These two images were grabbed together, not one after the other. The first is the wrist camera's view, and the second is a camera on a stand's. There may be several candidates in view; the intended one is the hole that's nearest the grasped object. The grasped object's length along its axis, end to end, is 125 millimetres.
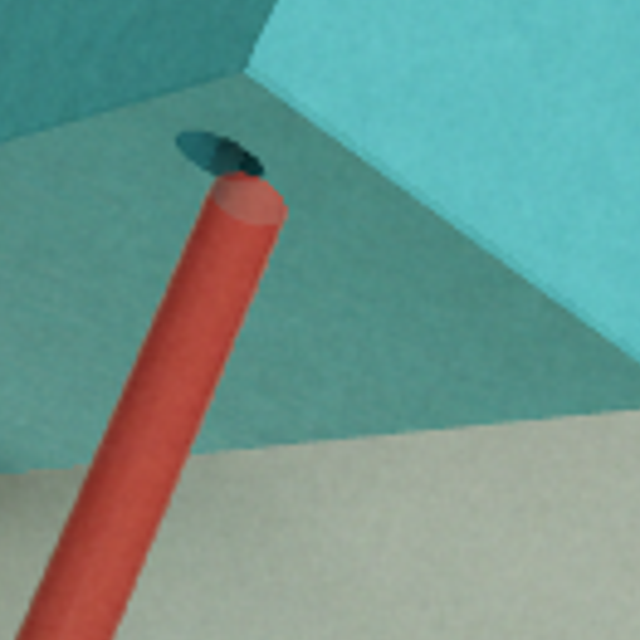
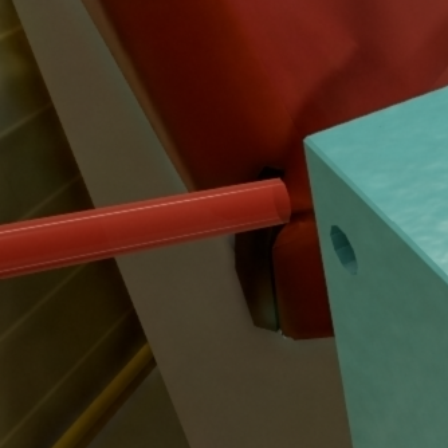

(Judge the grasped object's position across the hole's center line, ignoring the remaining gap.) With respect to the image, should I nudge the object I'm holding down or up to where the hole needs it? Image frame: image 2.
down
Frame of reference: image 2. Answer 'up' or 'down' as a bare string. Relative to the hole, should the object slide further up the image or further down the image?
down
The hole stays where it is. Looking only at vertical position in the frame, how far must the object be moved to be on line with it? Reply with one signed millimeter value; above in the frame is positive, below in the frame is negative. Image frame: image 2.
-8.3 mm
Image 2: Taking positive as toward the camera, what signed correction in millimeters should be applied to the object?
-5.2 mm
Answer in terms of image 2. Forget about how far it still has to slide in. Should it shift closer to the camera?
No
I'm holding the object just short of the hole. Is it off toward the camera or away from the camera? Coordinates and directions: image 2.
It's off toward the camera.
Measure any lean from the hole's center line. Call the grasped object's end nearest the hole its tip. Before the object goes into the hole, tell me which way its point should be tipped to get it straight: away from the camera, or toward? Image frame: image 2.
Toward
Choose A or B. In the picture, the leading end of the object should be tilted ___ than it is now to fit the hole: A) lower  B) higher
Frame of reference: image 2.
B
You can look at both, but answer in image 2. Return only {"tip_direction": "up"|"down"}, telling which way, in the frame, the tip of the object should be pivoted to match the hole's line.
{"tip_direction": "up"}
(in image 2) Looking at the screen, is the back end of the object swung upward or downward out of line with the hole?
upward
